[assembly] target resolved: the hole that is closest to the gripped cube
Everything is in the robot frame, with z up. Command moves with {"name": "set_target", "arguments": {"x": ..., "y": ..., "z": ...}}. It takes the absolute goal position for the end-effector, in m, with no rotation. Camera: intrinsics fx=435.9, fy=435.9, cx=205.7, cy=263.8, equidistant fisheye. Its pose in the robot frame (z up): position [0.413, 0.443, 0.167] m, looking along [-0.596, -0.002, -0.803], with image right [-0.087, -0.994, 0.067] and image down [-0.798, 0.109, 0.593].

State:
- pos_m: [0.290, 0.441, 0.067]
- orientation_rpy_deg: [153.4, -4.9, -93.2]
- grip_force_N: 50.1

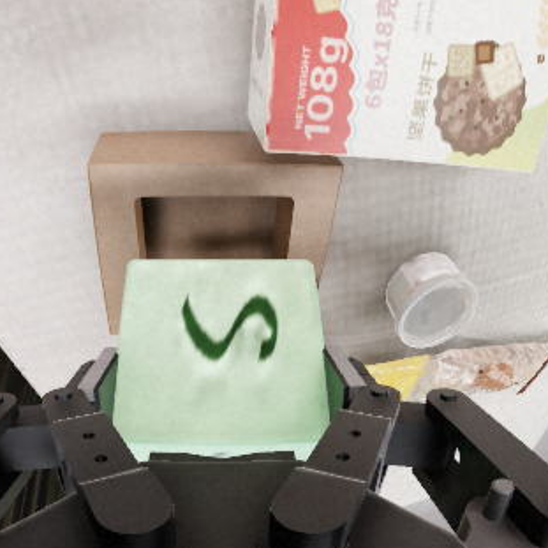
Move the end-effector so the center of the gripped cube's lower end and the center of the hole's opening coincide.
{"name": "set_target", "arguments": {"x": 0.293, "y": 0.441, "z": 0.040}}
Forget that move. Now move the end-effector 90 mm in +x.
{"name": "set_target", "arguments": {"x": 0.380, "y": 0.441, "z": 0.067}}
